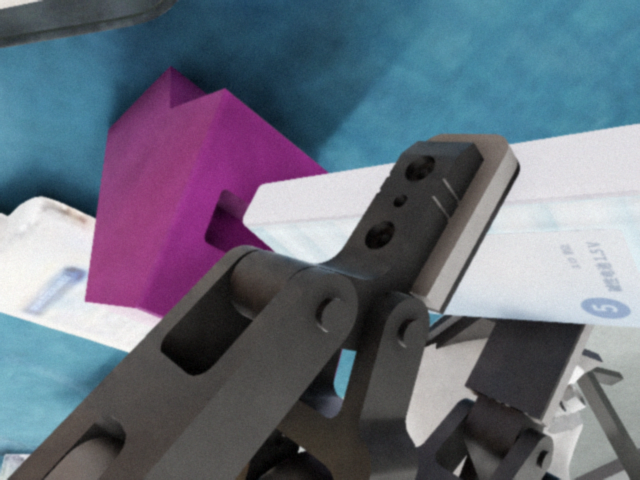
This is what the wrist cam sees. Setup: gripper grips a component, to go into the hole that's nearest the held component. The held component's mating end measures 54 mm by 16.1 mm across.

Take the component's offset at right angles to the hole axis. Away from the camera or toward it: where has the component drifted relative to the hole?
Toward it
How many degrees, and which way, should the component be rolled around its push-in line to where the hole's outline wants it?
8.6° counterclockwise.
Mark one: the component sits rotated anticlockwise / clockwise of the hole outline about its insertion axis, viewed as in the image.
clockwise
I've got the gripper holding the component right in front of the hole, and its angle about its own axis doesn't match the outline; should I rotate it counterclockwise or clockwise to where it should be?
Rotate it 8.6° counterclockwise.
